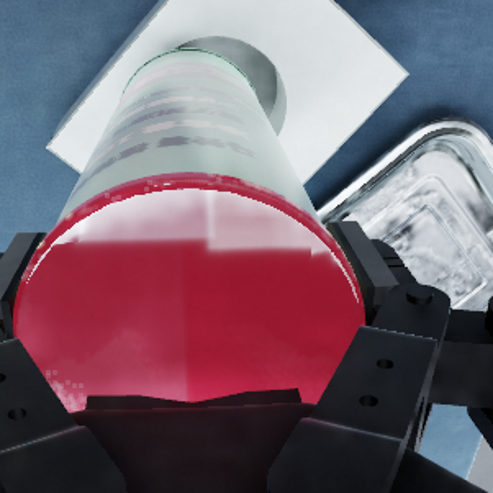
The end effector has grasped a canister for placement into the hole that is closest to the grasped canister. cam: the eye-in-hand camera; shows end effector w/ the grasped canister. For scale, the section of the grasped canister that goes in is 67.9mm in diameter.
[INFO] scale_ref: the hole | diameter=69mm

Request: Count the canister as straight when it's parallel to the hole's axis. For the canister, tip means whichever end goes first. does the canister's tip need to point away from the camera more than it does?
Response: no
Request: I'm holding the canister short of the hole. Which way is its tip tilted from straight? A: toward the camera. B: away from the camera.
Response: B
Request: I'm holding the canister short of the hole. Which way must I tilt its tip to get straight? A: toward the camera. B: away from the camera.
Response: A
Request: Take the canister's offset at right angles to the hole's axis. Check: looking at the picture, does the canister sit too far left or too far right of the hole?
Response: Too far left
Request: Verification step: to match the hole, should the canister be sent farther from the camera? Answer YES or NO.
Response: NO
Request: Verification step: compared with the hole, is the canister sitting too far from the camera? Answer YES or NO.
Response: YES
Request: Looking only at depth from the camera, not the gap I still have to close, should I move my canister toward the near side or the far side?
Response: Toward the near side.
